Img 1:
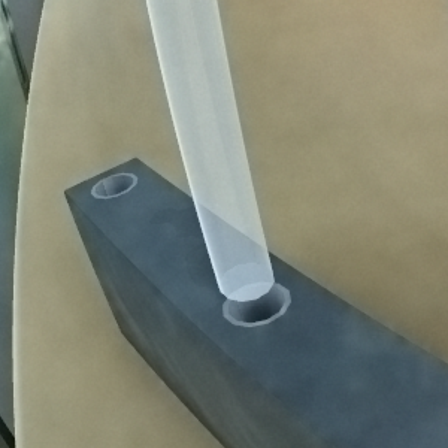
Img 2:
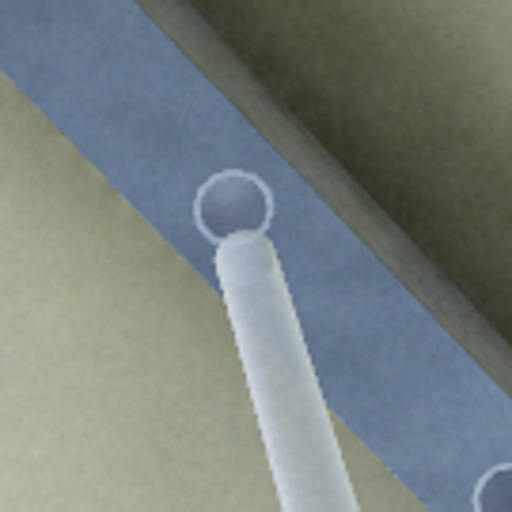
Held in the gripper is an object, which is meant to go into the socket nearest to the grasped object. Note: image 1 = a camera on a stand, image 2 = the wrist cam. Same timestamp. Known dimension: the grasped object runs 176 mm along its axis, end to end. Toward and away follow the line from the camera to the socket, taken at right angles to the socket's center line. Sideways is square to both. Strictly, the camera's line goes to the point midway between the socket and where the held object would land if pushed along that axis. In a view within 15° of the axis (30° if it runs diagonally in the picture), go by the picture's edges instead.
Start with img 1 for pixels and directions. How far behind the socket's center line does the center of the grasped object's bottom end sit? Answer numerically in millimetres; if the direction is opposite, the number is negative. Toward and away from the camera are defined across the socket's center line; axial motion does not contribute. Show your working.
Img 1: leading end at [246, 281], socket at [256, 303]
Img 2: leading end at [245, 258], socket at [233, 208]
Let g be the gap along the axis, d the offset away from img 1's camera, and s the offset to the right in img 1
s ≈ -0.3 mm
In img 1 it looks 2.5 mm out along the axis: 0.8 g + 0.6 d = 2.5
In img 2 it looks 5.0 mm out along the axis: 0.28 g - 0.95 d - 0.16 s = 5.0
Solving: g = 5.8 mm, d = -3.5 mm
Answer: -3.5
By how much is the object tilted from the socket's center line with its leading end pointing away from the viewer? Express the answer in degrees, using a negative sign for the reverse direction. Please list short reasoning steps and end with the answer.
Leading end at [246, 281]
20 mm back along its center line: [205, 116]
If it were straight, that would be at [197, 107]
The difference has a component of 9.2 px toward the viewer
At about 4.06 px/mm, that's 9.2 / 4.06 = 2.3 mm
Its rear end leans asin(2.3 / 20) = 7° that way, so its leading end points away from the viewer
Answer: 7
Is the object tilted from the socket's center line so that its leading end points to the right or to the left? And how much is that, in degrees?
2° left
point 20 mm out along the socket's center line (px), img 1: [210, 147]
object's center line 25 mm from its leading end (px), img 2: [276, 362]
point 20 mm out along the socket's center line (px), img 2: [243, 266]
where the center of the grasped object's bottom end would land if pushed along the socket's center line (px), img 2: [242, 241]
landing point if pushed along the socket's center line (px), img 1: [259, 322]
